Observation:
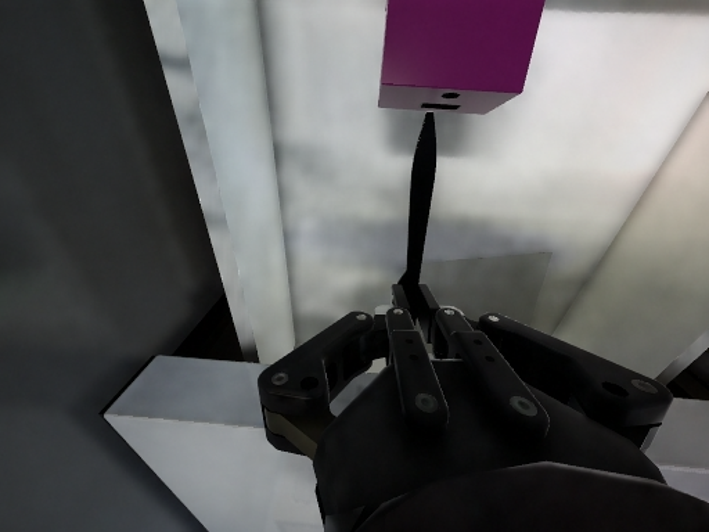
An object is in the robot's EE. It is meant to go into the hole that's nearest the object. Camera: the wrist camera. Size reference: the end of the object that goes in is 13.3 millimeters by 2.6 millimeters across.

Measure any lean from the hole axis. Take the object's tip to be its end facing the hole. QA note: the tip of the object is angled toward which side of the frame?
Left
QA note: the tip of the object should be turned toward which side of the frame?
Right
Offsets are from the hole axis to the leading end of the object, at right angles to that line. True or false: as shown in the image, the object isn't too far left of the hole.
False
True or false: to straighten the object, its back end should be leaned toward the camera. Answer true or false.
true
